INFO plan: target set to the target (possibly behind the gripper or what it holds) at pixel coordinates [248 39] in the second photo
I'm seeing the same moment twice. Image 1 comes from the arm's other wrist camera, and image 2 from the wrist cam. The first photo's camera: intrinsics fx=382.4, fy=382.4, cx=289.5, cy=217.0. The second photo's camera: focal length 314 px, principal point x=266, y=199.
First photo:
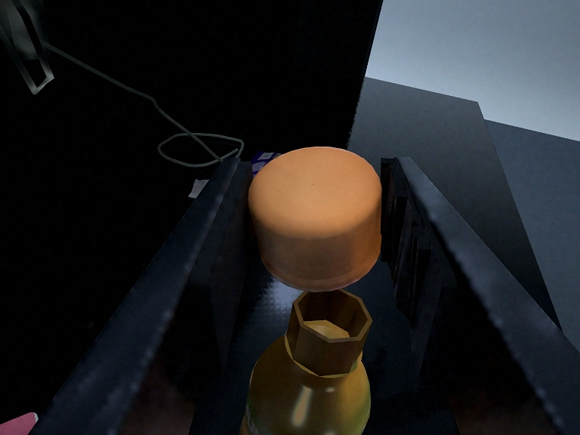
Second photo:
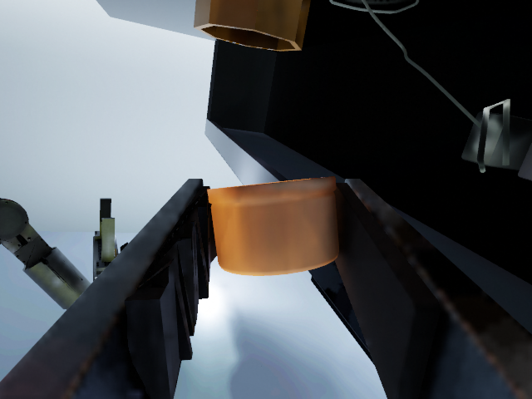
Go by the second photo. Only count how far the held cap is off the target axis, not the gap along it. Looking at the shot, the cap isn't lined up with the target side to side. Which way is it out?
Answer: Right
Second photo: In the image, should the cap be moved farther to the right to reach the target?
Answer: No
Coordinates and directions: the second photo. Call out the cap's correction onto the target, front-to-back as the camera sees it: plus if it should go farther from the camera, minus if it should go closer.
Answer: +8.1 mm
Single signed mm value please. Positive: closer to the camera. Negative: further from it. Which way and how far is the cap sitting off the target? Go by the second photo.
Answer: 8.1
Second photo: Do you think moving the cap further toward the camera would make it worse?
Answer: Yes
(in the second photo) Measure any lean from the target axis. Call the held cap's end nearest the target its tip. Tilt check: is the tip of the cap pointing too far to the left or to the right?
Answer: left
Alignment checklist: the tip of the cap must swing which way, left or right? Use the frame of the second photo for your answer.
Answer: right
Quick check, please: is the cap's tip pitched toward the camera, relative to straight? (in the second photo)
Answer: No
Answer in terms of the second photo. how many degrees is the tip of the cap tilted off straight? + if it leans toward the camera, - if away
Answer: -16°
